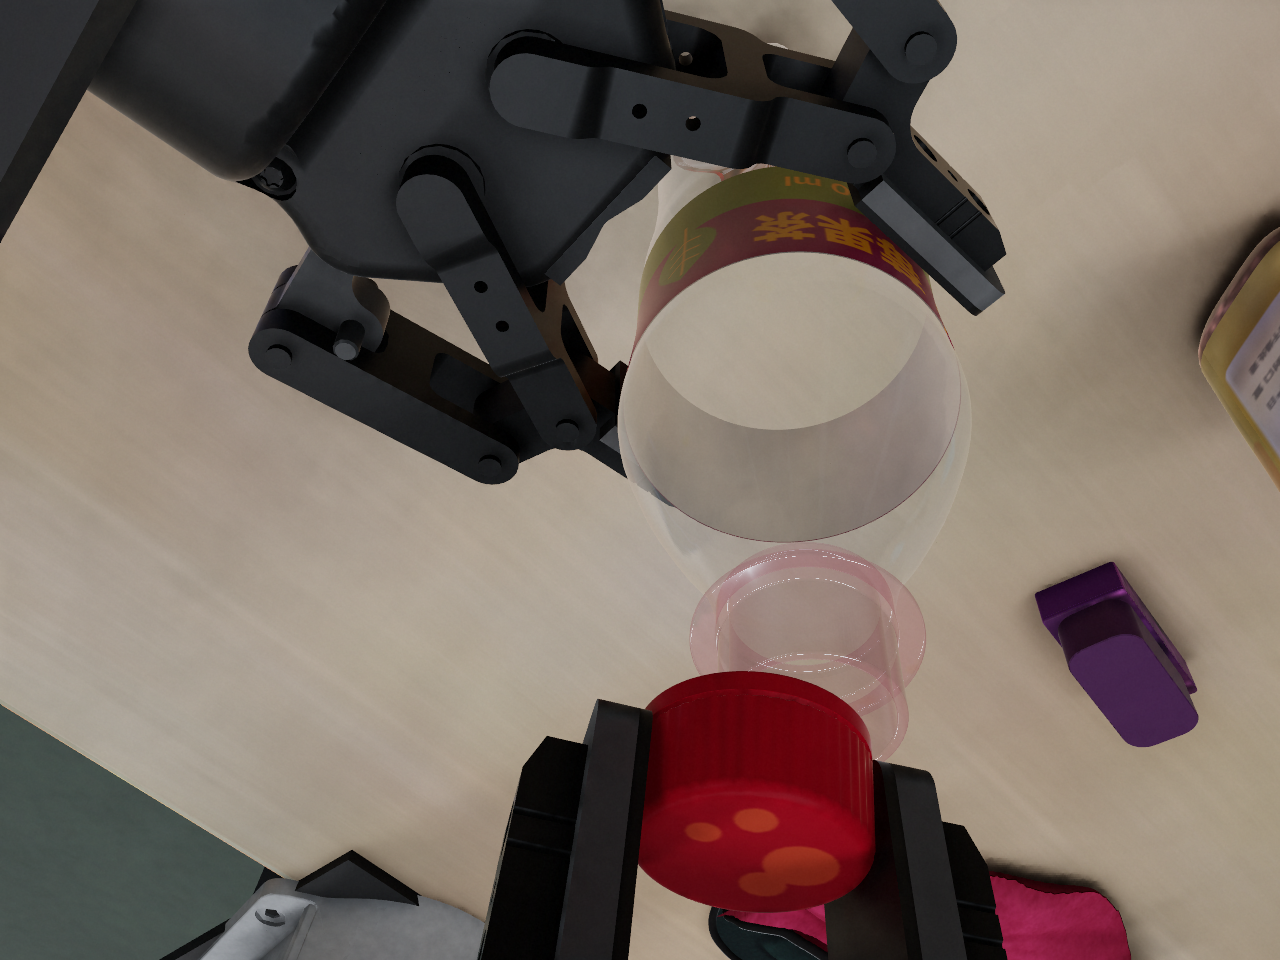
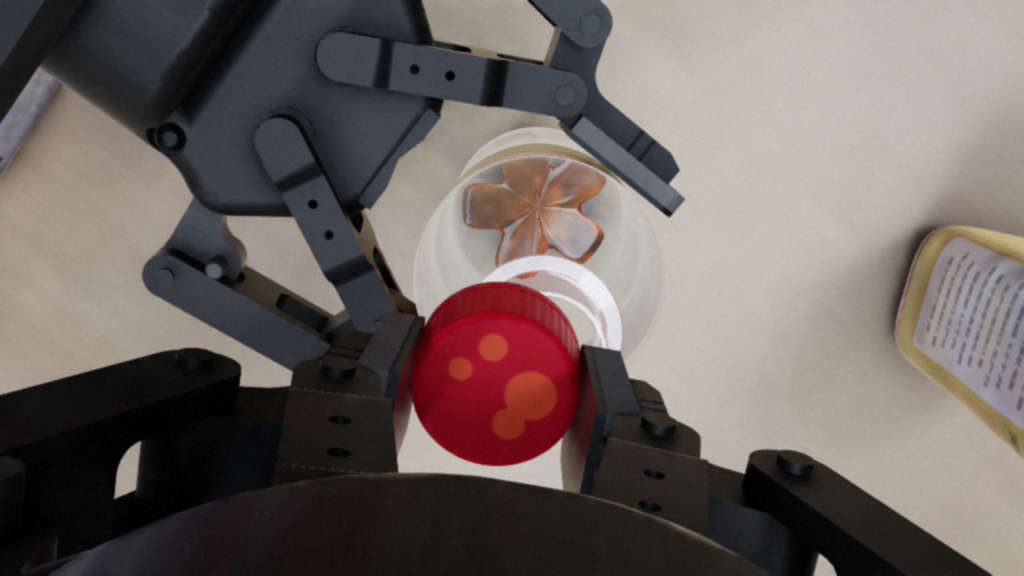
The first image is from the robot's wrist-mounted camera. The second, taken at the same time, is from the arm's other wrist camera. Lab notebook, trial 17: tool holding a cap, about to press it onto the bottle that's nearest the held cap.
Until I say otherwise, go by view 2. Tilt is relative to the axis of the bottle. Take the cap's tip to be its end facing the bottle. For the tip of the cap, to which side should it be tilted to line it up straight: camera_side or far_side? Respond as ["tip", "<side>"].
["tip", "far_side"]

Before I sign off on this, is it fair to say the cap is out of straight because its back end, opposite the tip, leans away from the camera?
Yes

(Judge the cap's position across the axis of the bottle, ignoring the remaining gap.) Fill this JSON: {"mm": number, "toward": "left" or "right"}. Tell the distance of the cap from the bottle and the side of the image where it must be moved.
{"mm": 7.8, "toward": "right"}

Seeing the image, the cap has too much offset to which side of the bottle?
The left
